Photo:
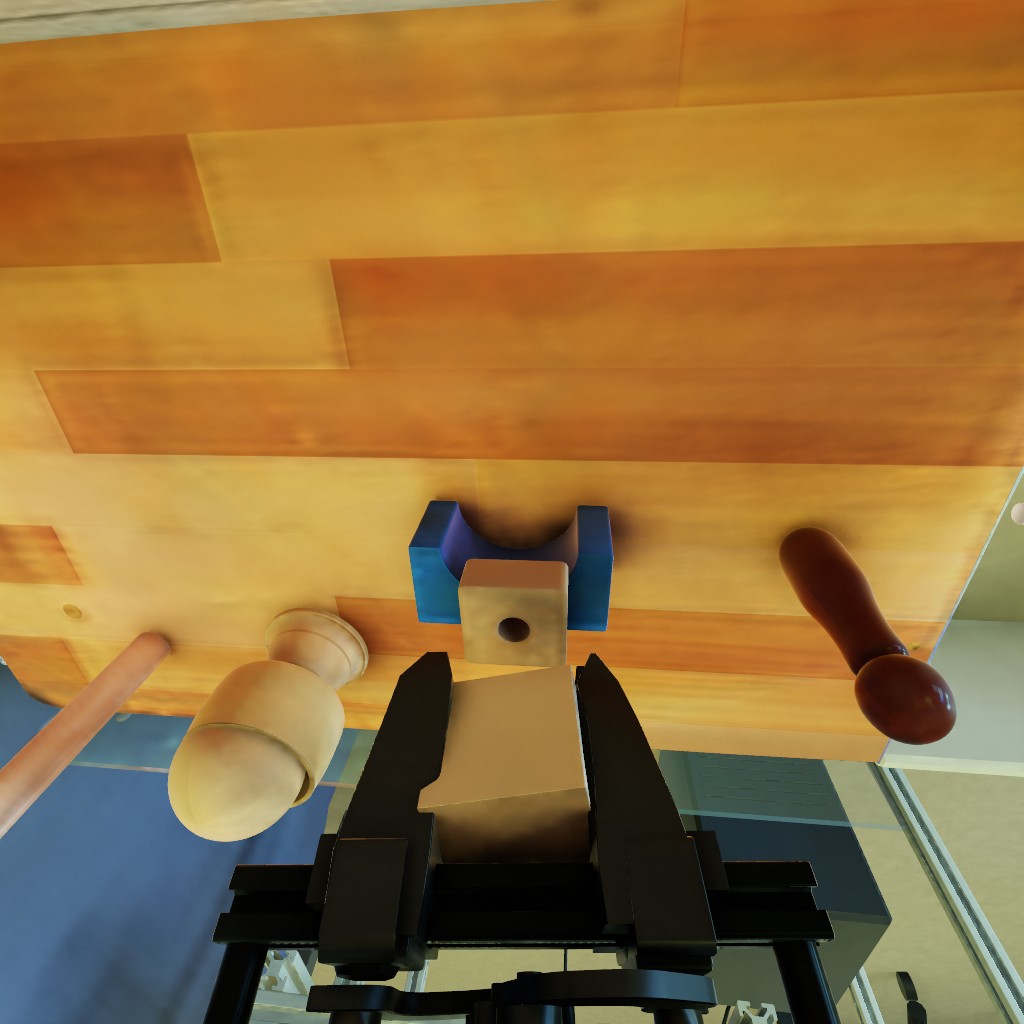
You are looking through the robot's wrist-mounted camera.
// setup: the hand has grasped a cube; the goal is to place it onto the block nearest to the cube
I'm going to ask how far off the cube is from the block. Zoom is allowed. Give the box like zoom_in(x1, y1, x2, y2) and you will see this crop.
zoom_in(320, 500, 720, 900)
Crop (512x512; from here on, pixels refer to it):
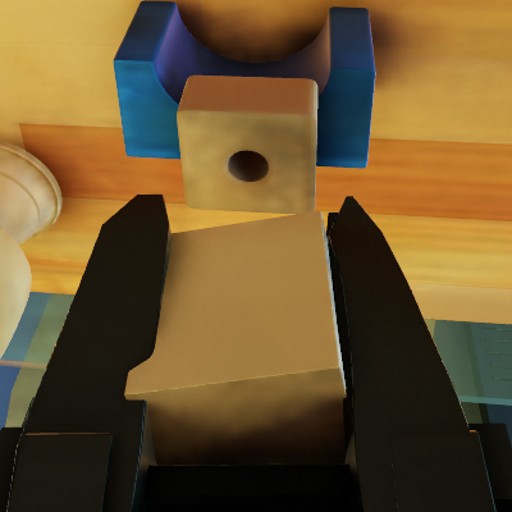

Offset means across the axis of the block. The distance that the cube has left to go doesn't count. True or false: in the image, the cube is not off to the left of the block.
True

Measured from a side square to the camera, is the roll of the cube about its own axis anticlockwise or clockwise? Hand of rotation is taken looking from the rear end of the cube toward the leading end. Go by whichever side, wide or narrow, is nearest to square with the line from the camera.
anticlockwise

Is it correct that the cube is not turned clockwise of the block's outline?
Yes

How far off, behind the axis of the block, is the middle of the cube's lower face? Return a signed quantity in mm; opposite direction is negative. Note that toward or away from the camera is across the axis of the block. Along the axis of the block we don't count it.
-2.2

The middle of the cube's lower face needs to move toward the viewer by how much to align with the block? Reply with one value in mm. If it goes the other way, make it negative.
-2.2

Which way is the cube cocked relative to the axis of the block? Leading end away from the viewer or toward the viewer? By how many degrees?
3° away

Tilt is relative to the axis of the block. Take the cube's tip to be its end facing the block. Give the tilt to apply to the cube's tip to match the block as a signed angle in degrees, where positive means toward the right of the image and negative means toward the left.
+5°

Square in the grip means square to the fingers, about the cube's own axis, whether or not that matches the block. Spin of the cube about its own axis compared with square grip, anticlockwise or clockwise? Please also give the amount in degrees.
11° anticlockwise

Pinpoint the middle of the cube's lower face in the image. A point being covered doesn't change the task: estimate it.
(252,281)

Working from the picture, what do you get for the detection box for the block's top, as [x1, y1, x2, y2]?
[174, 111, 317, 218]

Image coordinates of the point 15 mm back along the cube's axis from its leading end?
(252,357)

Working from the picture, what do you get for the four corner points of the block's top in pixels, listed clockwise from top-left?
(174,111), (317,116), (315,218), (184,211)

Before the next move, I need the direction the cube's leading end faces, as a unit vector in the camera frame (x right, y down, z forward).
[0.01, -0.47, 0.88]

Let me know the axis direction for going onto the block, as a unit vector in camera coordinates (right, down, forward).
[0.10, -0.50, 0.86]

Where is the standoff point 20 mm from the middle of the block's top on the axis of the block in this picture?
(237,237)

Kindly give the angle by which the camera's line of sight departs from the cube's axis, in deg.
49

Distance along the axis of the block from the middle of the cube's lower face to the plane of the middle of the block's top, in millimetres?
31.2 mm

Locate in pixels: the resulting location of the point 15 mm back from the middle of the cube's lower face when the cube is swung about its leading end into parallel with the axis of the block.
(243,359)

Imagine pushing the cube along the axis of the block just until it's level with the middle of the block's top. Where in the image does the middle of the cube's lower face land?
(265,161)
